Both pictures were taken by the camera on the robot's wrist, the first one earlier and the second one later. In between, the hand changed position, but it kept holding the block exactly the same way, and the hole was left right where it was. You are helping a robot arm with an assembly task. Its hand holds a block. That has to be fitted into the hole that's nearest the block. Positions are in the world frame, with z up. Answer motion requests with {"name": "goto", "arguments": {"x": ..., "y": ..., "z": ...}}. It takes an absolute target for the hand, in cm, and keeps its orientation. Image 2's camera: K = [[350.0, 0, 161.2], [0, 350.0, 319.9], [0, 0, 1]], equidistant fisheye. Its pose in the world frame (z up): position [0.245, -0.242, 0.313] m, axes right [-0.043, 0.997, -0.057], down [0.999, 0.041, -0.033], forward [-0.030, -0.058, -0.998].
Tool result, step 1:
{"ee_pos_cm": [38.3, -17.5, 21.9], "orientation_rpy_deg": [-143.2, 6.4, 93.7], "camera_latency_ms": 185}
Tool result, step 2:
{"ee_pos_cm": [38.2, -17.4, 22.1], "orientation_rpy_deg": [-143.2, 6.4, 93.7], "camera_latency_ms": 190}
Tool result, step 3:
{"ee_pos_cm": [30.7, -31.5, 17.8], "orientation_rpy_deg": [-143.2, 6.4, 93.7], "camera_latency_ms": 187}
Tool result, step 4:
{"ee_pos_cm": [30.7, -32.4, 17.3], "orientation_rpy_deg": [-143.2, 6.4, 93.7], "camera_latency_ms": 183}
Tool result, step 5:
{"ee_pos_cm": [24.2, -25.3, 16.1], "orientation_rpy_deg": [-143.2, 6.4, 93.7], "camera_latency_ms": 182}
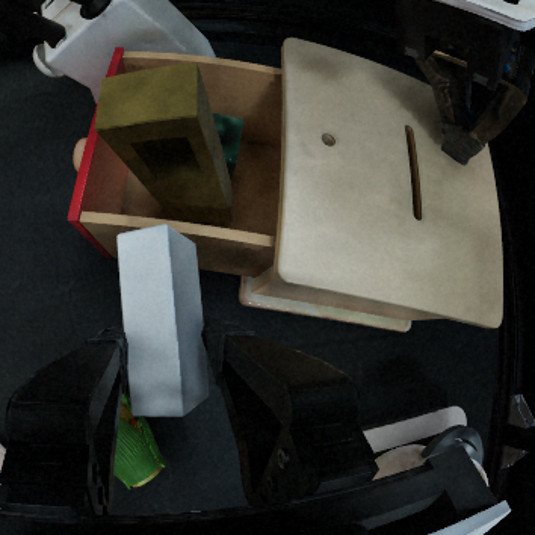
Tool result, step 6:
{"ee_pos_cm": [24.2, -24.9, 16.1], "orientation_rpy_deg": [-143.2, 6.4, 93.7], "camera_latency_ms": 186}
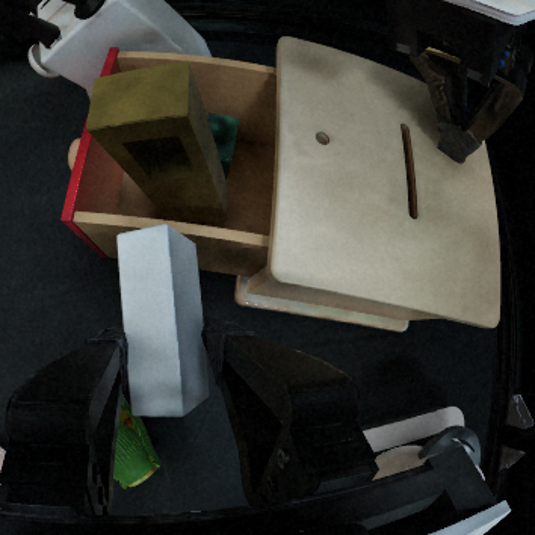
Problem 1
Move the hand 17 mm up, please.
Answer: {"name": "goto", "arguments": {"x": 24.2, "y": -24.9, "z": 17.8}}
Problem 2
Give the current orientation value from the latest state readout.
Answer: [-143.2, 6.4, 93.7]
